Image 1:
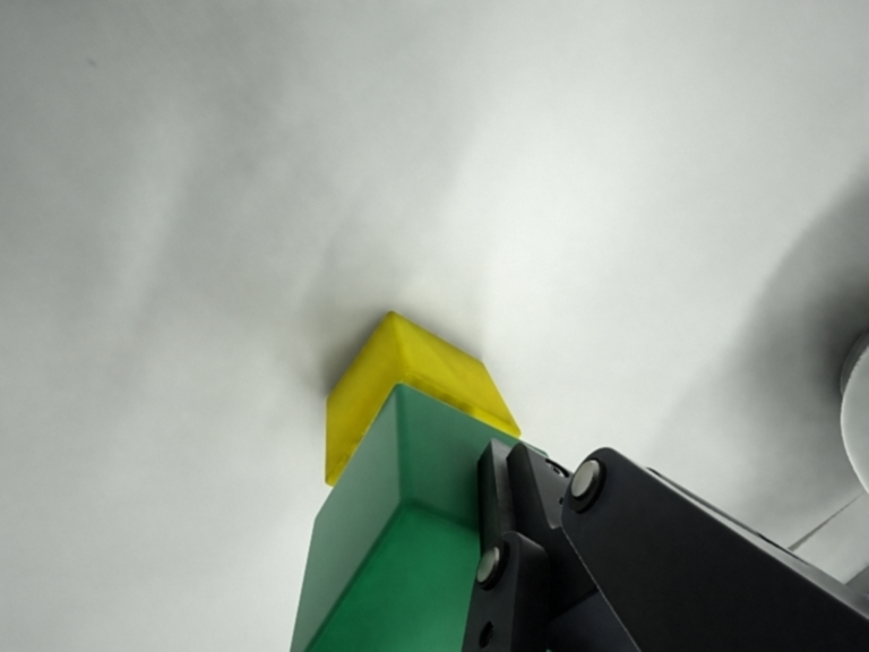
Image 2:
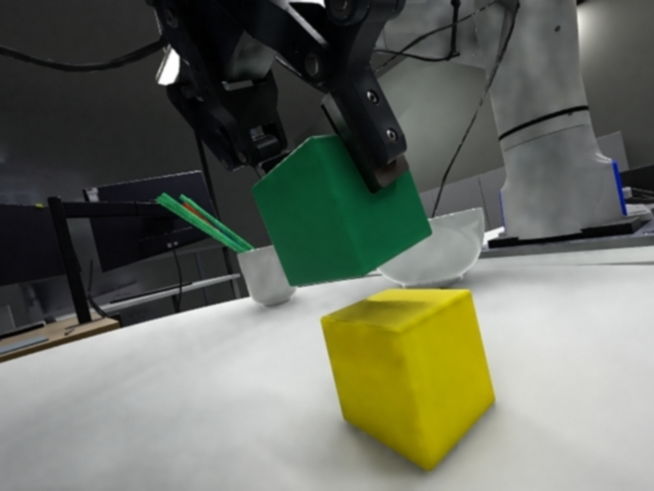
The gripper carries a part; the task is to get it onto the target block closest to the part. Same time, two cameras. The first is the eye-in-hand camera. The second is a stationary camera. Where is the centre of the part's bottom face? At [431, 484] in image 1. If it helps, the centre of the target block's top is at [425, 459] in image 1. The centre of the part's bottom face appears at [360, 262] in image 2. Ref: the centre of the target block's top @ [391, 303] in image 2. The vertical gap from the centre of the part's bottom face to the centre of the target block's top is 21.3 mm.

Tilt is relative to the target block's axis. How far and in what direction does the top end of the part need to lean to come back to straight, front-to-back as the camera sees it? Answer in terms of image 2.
3.4° away from the camera

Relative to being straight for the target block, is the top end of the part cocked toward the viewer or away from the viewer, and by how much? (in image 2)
Toward the viewer, 3.4°

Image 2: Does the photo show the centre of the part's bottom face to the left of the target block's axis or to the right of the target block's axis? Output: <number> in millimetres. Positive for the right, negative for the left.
-9.5

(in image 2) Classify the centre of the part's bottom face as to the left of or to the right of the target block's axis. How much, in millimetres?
9.5 mm left

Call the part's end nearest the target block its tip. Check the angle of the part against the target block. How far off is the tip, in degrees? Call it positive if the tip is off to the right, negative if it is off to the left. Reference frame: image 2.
+7.7°

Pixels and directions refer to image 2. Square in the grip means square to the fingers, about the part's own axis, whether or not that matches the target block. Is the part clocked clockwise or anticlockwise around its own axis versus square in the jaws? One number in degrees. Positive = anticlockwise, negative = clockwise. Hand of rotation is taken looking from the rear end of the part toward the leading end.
1.3

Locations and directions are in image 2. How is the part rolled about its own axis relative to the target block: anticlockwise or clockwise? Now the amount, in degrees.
4.6 degrees anticlockwise
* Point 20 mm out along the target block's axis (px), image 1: [437, 504]
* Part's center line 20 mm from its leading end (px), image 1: [438, 535]
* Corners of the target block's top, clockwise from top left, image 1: [406, 373], [525, 434], [441, 531], [322, 485]
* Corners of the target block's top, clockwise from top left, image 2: [317, 317], [388, 288], [472, 288], [396, 330]
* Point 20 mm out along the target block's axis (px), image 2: [381, 260]
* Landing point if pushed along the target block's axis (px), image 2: [370, 307]
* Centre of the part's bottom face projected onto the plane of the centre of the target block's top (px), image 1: [419, 438]
